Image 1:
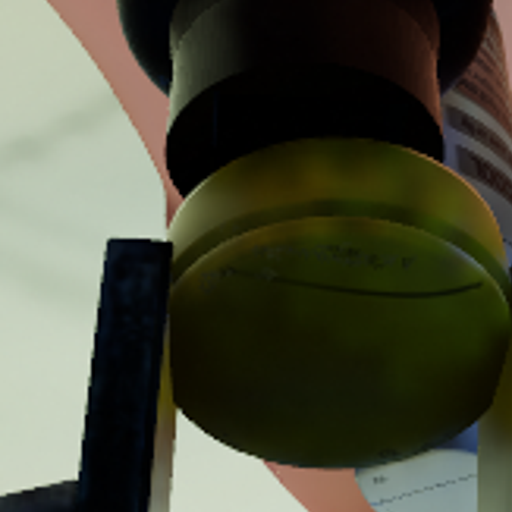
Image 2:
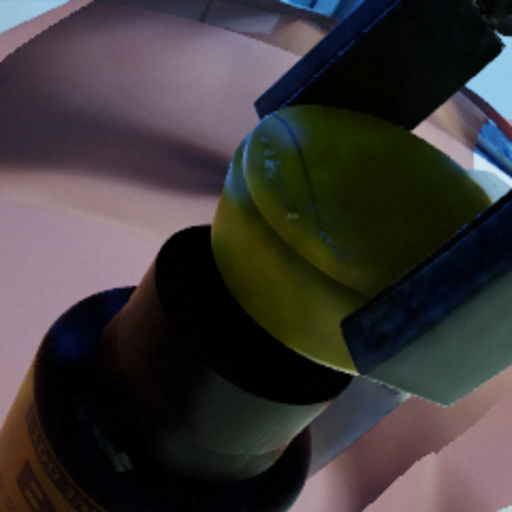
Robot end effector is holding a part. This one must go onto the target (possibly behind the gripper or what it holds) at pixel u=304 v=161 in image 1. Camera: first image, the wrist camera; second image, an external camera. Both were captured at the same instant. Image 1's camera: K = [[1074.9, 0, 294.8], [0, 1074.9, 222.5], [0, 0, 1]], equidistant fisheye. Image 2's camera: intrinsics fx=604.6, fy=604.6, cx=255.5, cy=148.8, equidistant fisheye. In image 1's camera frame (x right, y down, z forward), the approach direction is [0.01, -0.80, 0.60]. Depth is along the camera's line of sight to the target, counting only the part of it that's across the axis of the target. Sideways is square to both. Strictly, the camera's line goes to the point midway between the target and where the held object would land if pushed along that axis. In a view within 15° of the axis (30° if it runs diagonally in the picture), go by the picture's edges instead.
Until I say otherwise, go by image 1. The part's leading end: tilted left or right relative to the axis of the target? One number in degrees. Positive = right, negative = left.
0

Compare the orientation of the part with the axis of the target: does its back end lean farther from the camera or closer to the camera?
closer

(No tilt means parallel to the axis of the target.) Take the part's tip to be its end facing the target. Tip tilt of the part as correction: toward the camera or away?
As correction, the tip should be tilted 12° toward the camera.

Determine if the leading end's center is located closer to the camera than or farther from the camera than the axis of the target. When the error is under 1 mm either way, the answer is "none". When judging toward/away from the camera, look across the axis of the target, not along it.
farther

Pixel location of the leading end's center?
[333, 274]

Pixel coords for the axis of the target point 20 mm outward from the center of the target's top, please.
[304, 312]

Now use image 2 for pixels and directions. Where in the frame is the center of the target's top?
[262, 306]

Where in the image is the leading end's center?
[345, 263]

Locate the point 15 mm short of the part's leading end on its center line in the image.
[392, 182]

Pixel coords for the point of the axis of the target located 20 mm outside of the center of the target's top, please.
[346, 200]

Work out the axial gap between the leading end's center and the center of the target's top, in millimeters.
7.8 mm

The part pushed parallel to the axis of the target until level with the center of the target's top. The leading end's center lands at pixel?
[316, 298]

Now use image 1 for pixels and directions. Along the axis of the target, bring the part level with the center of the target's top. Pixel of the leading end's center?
[332, 220]

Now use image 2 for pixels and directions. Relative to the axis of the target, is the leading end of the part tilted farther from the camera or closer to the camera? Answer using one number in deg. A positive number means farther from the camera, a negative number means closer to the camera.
9

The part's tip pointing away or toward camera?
away

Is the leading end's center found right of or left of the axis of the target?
right

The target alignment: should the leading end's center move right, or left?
left
